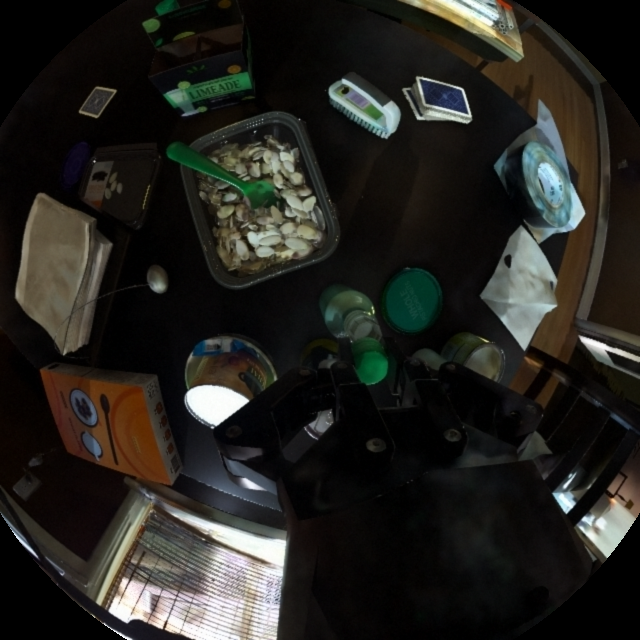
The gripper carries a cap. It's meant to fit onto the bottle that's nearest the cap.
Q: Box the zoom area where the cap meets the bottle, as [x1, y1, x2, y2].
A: [310, 290, 420, 400]
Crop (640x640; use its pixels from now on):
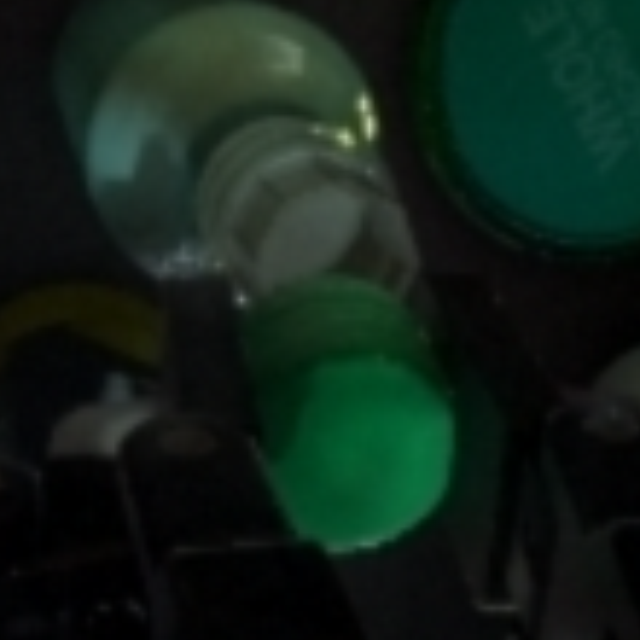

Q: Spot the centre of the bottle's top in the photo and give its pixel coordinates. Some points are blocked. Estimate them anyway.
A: [337, 264]

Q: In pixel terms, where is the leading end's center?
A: [323, 372]

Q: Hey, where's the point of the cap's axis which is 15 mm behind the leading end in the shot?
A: [343, 434]

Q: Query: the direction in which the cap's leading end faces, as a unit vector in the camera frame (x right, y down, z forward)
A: [0.02, -0.32, 0.95]

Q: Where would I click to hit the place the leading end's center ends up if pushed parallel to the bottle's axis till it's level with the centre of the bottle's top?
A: [314, 359]

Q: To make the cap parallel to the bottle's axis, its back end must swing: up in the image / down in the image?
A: up

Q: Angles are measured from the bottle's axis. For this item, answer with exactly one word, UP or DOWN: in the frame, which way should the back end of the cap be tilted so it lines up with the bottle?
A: UP

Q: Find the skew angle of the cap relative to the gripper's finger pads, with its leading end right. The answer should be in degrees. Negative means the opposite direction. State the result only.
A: 0

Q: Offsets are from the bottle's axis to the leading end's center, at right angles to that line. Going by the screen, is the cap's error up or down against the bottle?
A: The error is down on the screen.

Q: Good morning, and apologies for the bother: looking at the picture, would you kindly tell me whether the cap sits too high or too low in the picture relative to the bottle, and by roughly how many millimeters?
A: Too low, by 11.6 mm

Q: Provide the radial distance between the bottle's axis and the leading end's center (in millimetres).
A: 11.8 mm
